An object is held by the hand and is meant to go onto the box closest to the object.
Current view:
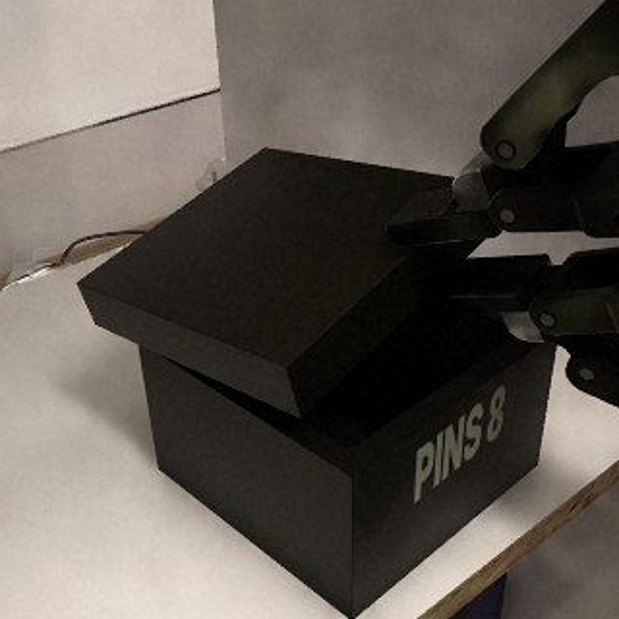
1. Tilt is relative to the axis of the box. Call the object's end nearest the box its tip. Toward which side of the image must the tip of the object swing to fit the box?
Left
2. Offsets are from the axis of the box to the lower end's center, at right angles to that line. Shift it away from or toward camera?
Toward
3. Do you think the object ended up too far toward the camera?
No
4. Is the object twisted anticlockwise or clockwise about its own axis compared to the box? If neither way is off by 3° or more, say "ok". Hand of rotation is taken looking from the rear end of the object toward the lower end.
Anticlockwise
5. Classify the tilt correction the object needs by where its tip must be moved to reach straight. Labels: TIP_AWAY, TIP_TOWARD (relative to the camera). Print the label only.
TIP_TOWARD
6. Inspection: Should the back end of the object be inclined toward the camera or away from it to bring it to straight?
The back end should be inclined 6° away from the camera.
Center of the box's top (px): [342, 335]
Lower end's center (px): [285, 280]
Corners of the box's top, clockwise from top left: [134, 340], [336, 243], [562, 329], [352, 478]
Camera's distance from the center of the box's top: 27.8 cm
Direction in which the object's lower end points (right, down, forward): [0.26, 0.76, 0.59]
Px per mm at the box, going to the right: 3.0
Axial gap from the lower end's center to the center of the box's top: 13.0 mm
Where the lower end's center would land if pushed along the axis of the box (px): [287, 312]
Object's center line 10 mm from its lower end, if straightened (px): [284, 254]
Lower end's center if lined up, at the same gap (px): [342, 301]
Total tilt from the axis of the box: 12°
